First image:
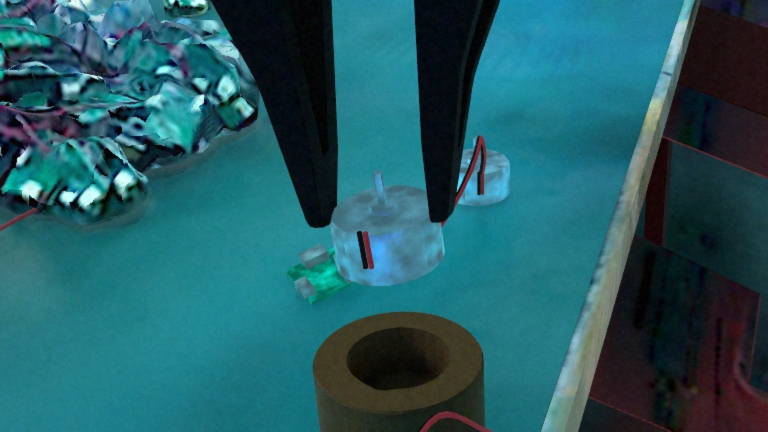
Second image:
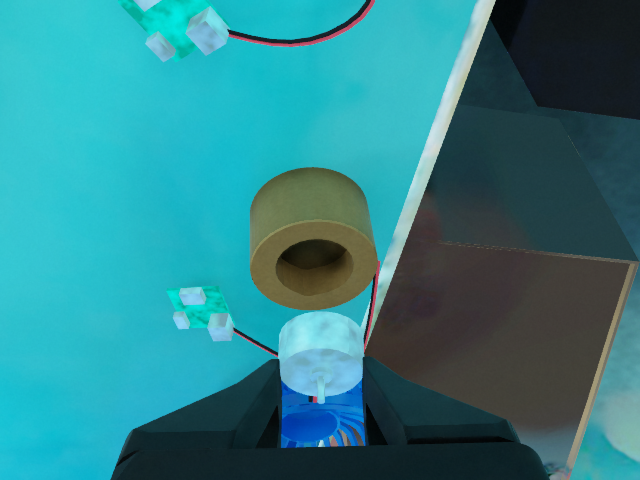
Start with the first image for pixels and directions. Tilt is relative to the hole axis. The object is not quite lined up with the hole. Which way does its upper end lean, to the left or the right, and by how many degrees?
To the left, 4°
